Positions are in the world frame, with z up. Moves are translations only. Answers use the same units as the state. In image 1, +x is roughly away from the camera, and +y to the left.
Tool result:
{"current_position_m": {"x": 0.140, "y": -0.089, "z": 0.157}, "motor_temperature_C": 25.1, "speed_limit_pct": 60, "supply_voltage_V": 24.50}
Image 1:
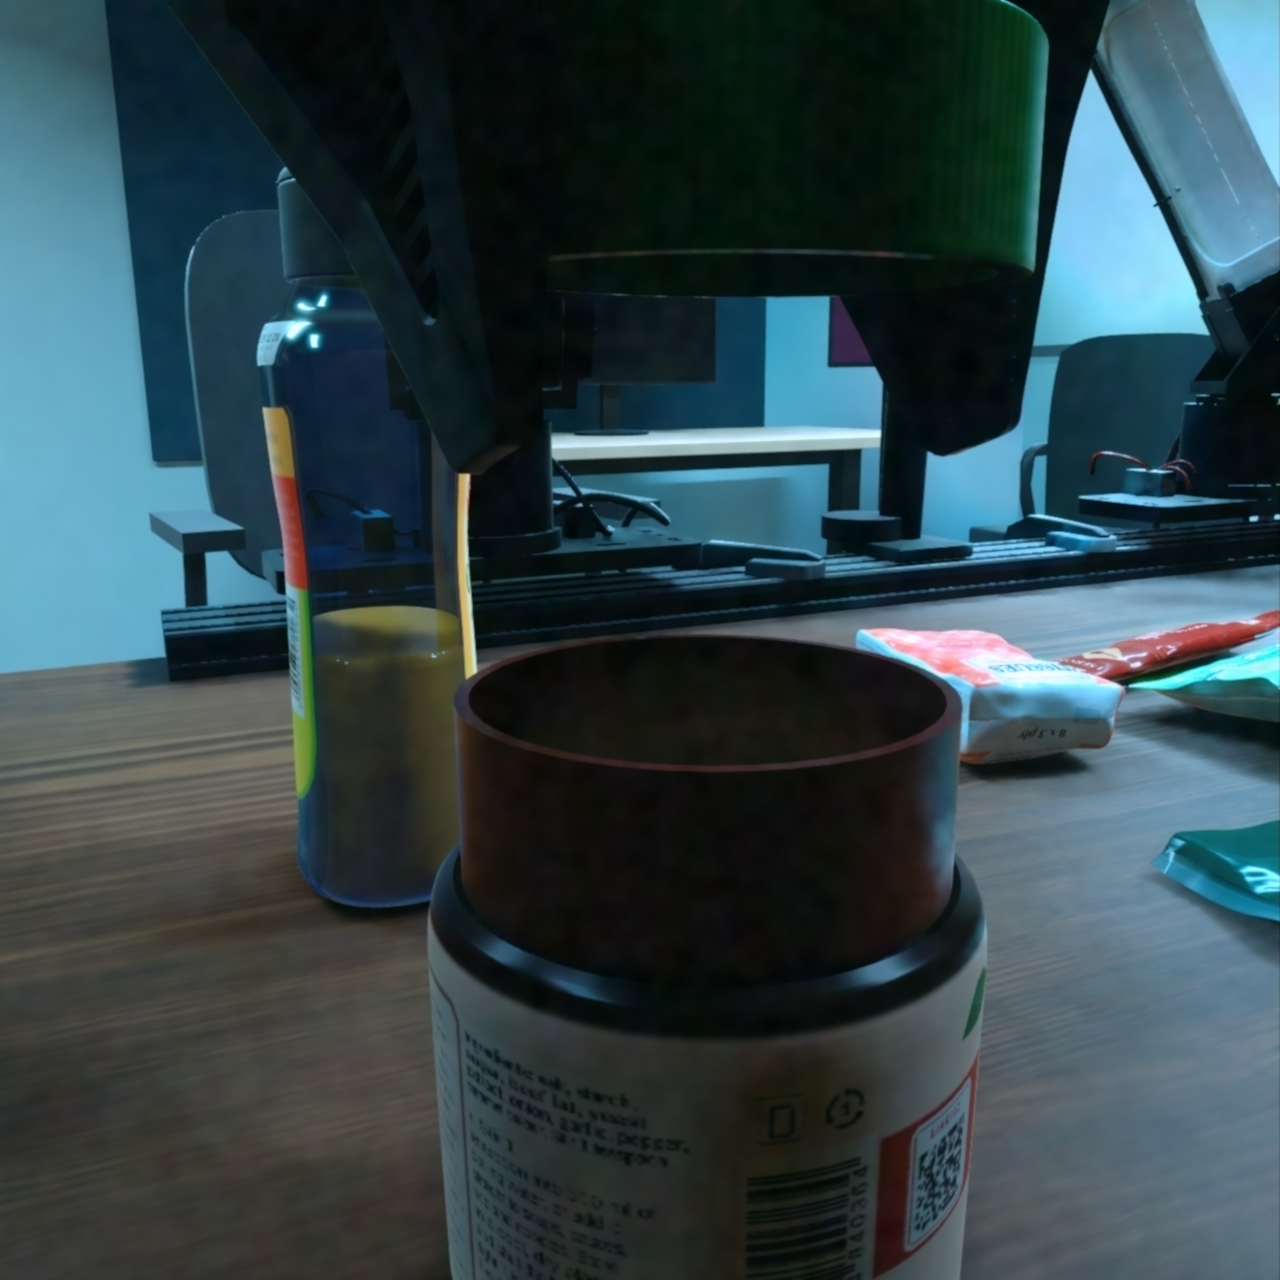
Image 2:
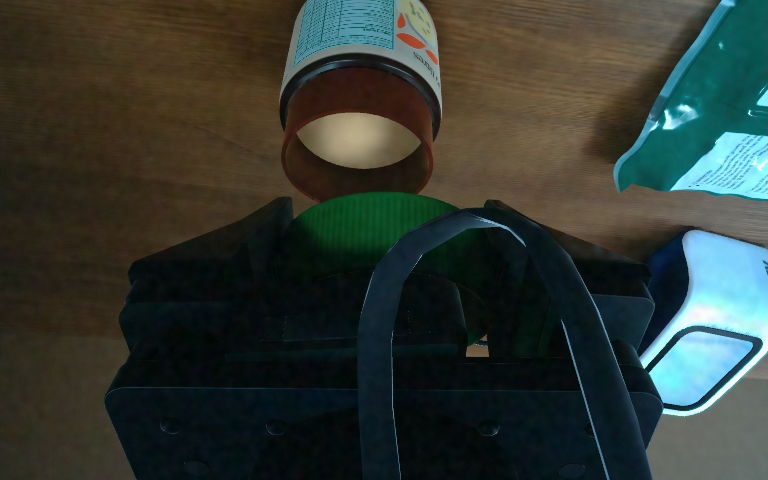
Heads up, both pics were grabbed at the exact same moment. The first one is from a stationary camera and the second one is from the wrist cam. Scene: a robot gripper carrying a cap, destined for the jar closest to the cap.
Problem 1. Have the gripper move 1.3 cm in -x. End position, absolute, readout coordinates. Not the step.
{"x": 0.127, "y": -0.089, "z": 0.157}
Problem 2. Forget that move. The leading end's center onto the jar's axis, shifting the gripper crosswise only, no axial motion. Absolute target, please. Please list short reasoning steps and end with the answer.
Now at {"x": 0.140, "y": -0.089, "z": 0.157}
Move by {"x": -0.016, "y": 0.003, "z": 0.000}
x: 0.140 - 0.016 = 0.124
y: -0.089 + 0.003 = -0.086
z: 0.157 + 0.000 = 0.157
So: {"x": 0.124, "y": -0.086, "z": 0.157}
